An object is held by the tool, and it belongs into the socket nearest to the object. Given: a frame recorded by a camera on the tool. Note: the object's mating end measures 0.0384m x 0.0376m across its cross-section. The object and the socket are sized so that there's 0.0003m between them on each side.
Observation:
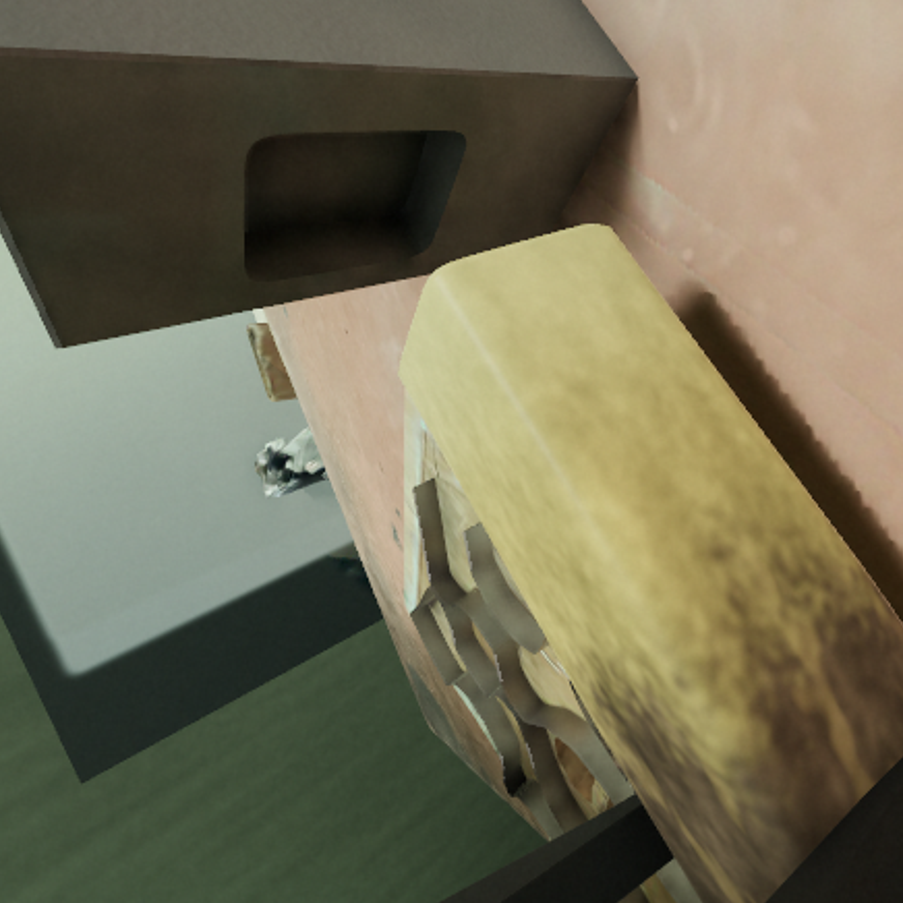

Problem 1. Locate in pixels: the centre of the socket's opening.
(357, 208)

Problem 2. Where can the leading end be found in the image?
(496, 293)

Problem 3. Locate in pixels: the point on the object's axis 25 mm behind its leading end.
(568, 404)

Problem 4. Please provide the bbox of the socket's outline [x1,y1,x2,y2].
[243, 128, 473, 287]

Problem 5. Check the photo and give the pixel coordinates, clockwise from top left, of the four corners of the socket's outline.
(243, 134), (473, 128), (428, 254), (244, 287)

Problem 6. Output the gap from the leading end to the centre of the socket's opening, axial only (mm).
29.8

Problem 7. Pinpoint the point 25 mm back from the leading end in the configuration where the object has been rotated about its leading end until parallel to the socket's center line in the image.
(565, 404)

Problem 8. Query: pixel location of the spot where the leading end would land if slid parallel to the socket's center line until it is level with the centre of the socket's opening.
(423, 173)

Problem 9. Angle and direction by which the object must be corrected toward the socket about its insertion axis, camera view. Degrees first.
4° clockwise

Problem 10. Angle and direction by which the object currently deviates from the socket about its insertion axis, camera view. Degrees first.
4° counterclockwise

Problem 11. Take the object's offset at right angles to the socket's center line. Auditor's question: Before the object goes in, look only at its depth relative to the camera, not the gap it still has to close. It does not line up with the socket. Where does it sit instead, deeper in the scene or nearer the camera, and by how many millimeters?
Nearer the camera, 1.2 mm

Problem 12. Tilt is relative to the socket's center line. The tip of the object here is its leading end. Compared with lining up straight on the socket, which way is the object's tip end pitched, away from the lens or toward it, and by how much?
Toward the lens, 3°

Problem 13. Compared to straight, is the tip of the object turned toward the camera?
Yes

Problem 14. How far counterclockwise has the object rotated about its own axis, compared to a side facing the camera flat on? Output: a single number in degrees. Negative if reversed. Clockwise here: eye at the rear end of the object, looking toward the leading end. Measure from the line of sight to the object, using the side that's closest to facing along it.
-31

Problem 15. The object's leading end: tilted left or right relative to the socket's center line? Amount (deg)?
2° left

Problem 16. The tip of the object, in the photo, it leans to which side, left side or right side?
left

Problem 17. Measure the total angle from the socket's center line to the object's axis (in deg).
3
